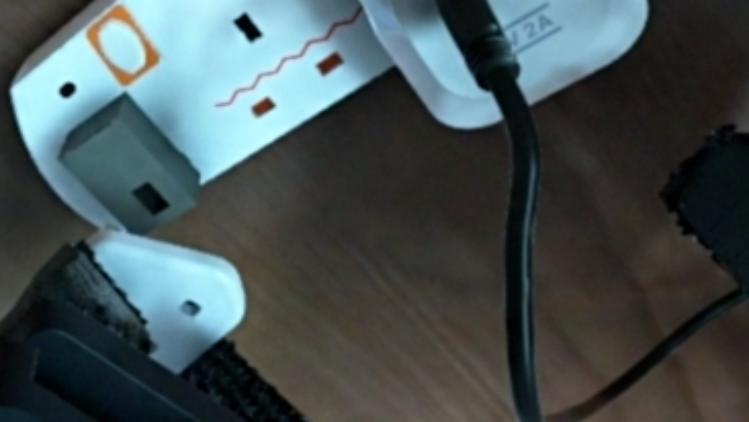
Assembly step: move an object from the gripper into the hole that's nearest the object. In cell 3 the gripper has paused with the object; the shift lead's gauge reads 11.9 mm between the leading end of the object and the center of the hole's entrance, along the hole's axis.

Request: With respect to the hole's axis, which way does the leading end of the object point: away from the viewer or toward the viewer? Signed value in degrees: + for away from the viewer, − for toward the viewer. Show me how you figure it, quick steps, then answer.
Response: Leading end at (114, 229)
10 mm back along its center line: (109, 250)
If it were straight, that would be at (109, 251)
The difference has a component of 0.5 px toward the viewer
At about 2.74 px/mm, that's 0.5 / 2.74 = 0.2 mm
Its back end leans asin(0.2 / 10) = 1° that way, so its leading end points away from the viewer
So: 1
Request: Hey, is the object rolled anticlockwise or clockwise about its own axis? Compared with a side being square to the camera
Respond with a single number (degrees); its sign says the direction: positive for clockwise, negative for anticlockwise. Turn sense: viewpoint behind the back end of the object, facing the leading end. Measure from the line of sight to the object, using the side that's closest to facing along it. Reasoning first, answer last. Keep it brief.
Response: Across its leading end, its midline runs from (104, 222) to (125, 236)
Square to the camera, that would run from (102, 226) to (127, 232)
So it's rolled about 23° clockwise
So: 23
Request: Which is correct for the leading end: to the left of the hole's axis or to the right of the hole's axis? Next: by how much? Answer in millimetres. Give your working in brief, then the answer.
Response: Leading end at (114, 229), hole at (150, 198)
Gap along the axis ≈ 11.9 mm
Pushed straight in, it lands at (121, 205)
Its miss has a component of 27.6 px to the left
Scale that way ≈ 3.33 px/mm
Offset = 27.6 / 3.33 = 8.3 mm
So: Left, 8.3 mm
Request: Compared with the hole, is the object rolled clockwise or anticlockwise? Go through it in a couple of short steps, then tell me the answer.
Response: Across its leading end, its midline runs from (104, 222) to (125, 236)
Matched to the hole, that would run from (106, 220) to (123, 238)
So it's rolled about 15° anticlockwise
So: Anticlockwise
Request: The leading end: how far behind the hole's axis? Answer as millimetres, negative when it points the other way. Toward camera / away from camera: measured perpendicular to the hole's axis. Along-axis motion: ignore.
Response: 4.9
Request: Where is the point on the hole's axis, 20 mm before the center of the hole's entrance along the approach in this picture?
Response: (142, 240)
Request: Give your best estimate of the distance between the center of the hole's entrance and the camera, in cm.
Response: 22.2 cm
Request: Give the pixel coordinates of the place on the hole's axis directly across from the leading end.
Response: (145, 222)
